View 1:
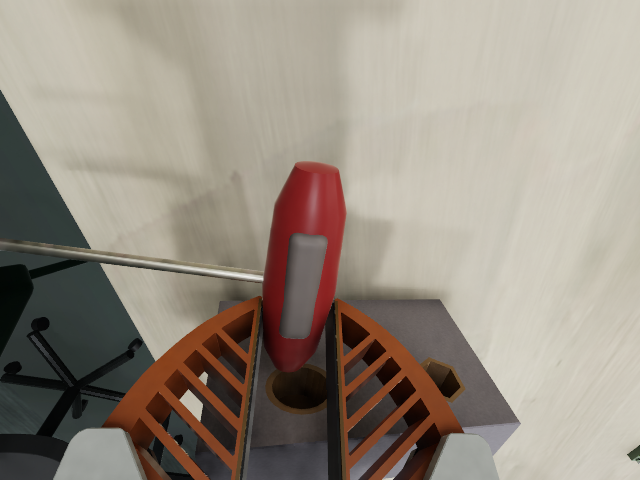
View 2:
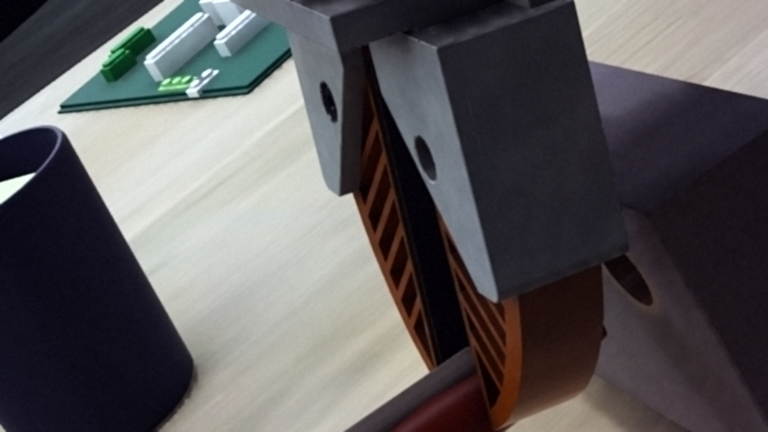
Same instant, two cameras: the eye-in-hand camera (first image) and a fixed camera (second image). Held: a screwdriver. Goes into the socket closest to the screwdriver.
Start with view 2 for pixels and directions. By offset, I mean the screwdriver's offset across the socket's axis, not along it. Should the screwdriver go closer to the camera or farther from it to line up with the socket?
Farther

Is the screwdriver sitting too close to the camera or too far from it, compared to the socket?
Too close

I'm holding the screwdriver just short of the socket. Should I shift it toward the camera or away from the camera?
I should shift it away from the camera.

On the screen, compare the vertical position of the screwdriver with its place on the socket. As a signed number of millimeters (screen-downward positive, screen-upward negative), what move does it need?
-5.1 mm

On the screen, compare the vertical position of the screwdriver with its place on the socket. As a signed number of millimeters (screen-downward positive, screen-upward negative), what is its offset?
+5.1 mm

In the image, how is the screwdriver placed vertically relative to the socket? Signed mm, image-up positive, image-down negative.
-5.1 mm
